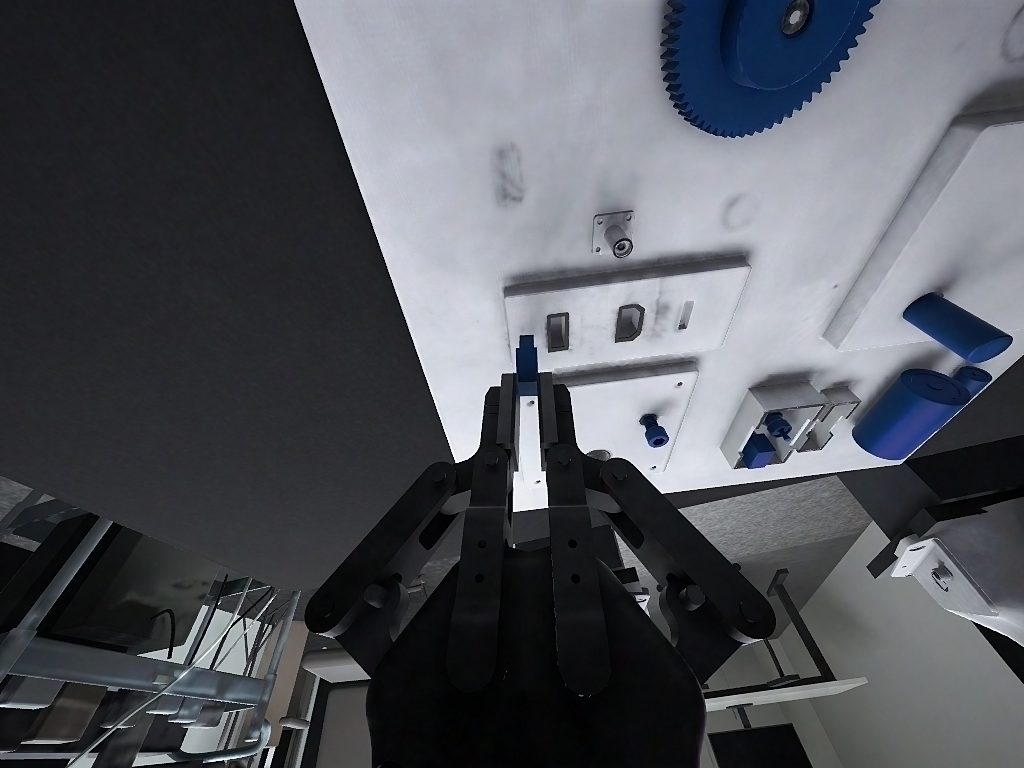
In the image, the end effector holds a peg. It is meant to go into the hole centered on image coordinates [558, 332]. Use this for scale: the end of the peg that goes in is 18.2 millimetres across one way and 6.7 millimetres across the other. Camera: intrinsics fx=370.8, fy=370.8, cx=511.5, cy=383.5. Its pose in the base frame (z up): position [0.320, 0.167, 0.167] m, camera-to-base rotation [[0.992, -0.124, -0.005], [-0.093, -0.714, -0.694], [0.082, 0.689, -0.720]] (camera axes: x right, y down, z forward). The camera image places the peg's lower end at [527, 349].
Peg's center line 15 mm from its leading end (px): [527, 371]
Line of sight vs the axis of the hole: 38 degrees
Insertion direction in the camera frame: [-0.08, -0.69, 0.72]
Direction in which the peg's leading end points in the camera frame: [0.03, -0.75, 0.66]
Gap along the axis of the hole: 10.7 mm
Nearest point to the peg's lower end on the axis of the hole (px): [561, 345]
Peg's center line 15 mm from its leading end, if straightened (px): [531, 369]
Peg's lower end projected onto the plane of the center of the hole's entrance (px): [525, 336]
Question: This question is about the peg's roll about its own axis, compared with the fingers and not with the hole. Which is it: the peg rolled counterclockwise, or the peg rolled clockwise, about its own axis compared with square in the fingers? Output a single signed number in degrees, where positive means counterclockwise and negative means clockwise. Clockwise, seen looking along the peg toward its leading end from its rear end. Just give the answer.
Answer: 0
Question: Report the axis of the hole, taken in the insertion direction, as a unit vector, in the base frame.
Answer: [0.00, 0.00, -1.00]
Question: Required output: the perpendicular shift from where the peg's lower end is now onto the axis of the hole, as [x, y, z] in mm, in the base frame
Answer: [16.8, -0.6, 0.0]
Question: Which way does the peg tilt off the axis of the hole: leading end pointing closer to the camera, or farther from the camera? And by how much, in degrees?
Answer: 3 degrees closer
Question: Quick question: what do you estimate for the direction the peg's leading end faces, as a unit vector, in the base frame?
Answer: [0.11, 0.07, -0.99]
